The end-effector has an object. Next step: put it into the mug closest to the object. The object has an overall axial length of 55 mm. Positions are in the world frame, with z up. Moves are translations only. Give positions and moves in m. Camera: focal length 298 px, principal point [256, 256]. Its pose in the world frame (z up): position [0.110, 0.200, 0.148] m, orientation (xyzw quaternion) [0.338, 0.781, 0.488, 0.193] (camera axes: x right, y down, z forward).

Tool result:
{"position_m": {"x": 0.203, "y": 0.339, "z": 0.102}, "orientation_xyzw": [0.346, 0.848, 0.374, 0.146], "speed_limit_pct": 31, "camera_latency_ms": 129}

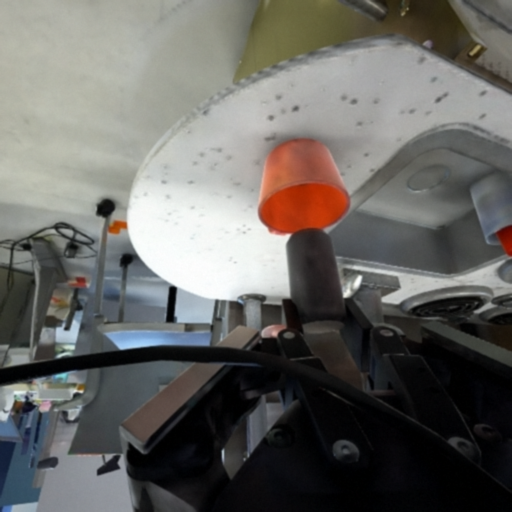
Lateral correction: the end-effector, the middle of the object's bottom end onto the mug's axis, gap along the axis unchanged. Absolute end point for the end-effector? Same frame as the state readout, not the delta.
{"x": 0.202, "y": 0.336, "z": 0.102}

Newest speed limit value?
31%

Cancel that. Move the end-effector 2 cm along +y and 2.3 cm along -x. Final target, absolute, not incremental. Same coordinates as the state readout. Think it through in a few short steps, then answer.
Now at {"x": 0.203, "y": 0.339, "z": 0.102}
Move by {"x": -0.023, "y": 0.020, "z": 0.000}
x: 0.203 - 0.023 = 0.180
y: 0.339 + 0.020 = 0.359
z: 0.102 + 0.000 = 0.102
Answer: {"x": 0.180, "y": 0.359, "z": 0.102}
